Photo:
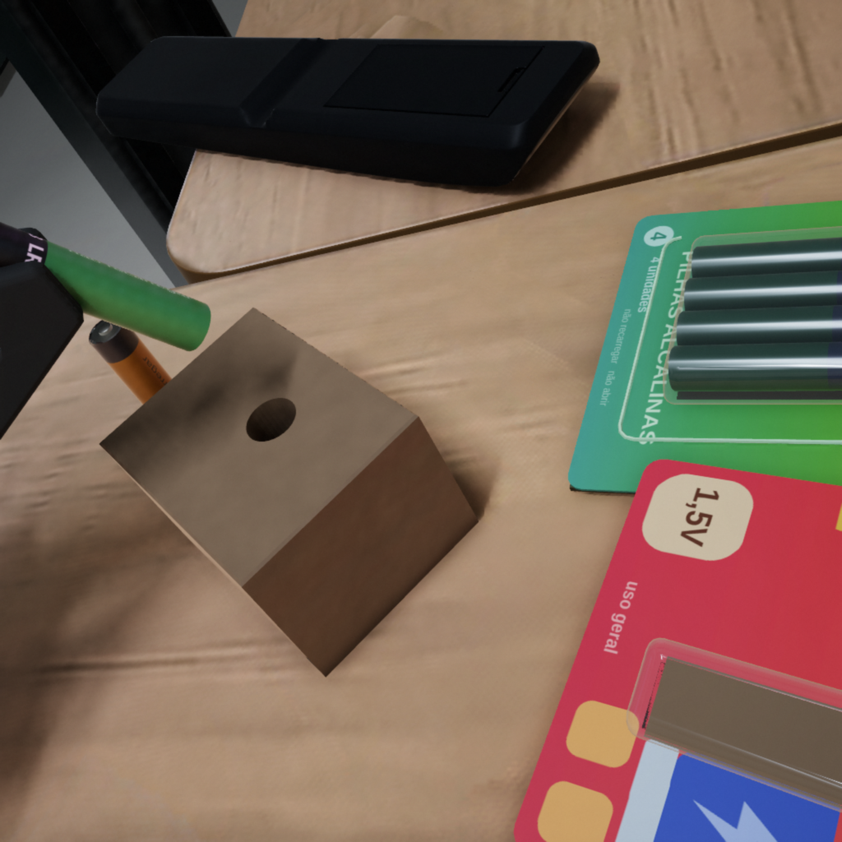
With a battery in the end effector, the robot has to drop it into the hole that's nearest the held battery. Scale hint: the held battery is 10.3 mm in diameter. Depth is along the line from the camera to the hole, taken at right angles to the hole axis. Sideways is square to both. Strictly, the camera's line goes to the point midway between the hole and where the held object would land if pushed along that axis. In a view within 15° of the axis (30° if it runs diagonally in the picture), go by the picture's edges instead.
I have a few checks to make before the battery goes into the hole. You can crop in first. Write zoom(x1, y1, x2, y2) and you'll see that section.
zoom(0, 130, 410, 540)
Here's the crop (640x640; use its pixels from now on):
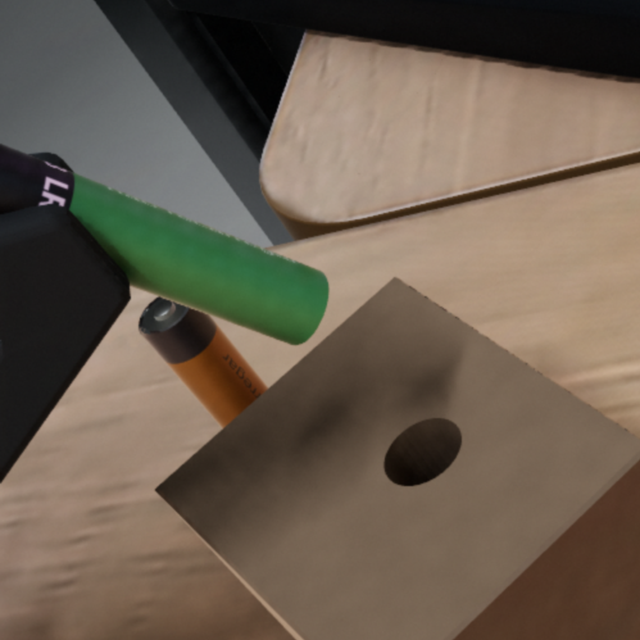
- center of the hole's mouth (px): (422, 451)
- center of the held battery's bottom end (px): (310, 309)
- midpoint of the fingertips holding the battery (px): (97, 220)
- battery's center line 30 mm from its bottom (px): (89, 225)
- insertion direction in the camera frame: [0.35, 0.61, 0.71]
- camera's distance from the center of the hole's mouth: 23.4 cm
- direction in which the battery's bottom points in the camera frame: [0.76, 0.28, 0.59]
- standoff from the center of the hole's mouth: 25.3 mm
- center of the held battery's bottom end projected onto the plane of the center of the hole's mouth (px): (399, 430)

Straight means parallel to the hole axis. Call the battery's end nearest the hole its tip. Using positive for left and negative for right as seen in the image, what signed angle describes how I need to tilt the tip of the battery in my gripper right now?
30°

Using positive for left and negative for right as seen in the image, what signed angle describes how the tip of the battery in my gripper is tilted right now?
-30°

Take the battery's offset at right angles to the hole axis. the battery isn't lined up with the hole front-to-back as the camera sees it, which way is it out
back, away from the camera

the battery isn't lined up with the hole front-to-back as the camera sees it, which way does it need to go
forward, toward the camera
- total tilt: 31 deg
